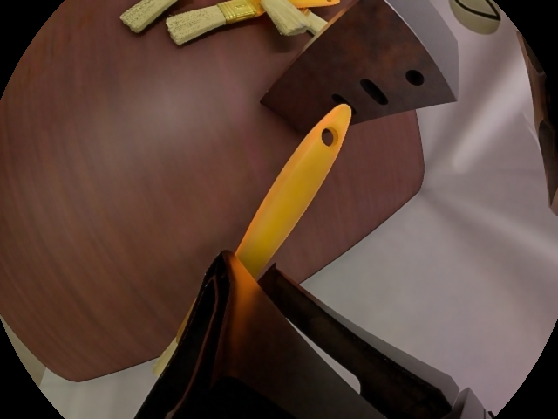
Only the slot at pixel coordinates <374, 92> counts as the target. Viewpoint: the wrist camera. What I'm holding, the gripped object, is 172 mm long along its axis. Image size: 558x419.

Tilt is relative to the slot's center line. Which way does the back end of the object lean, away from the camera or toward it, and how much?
Away from the camera, 6 degrees.
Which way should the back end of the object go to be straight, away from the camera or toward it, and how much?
Toward the camera, 6 degrees.
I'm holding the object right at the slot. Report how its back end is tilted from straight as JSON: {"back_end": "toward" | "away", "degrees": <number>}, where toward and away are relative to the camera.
{"back_end": "away", "degrees": 6}
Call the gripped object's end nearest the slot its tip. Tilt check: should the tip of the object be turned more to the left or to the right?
left
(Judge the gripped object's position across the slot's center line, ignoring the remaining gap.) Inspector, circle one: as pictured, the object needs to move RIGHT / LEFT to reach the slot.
Right
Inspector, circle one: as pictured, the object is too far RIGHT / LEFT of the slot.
Left
